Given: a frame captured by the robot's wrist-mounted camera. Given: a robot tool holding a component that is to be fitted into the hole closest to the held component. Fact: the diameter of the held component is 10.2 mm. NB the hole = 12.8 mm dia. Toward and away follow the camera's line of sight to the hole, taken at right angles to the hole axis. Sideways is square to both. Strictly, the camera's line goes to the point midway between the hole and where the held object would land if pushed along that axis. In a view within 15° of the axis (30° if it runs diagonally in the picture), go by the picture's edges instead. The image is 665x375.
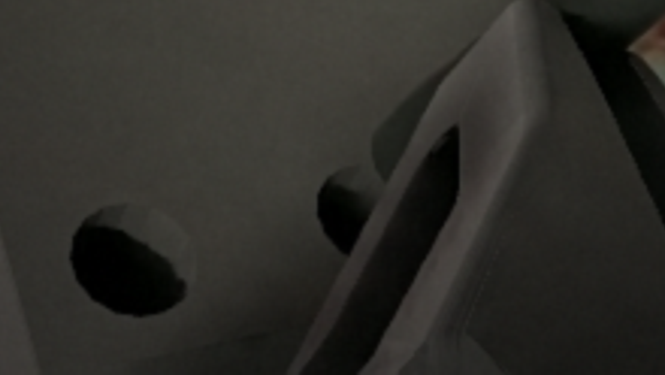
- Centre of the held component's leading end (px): (402, 164)
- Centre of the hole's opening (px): (373, 215)
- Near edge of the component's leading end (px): (383, 193)
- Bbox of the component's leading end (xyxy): [365, 126, 438, 203]
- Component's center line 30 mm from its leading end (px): (563, 34)
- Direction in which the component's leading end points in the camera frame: [-0.48, 0.49, 0.73]
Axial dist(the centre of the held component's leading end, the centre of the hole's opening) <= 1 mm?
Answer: No
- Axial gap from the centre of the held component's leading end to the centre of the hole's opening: 12 mm
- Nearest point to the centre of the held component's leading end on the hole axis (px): (411, 154)
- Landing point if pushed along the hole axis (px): (364, 225)
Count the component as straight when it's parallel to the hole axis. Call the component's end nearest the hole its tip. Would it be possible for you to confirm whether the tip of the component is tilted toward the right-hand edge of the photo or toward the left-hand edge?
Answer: It is tilted toward the left-hand edge.
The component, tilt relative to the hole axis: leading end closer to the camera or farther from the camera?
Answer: Farther
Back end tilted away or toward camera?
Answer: toward
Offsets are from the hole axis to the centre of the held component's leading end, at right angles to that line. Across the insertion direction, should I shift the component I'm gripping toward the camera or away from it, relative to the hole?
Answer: I should shift it away from the camera.
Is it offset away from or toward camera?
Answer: Toward
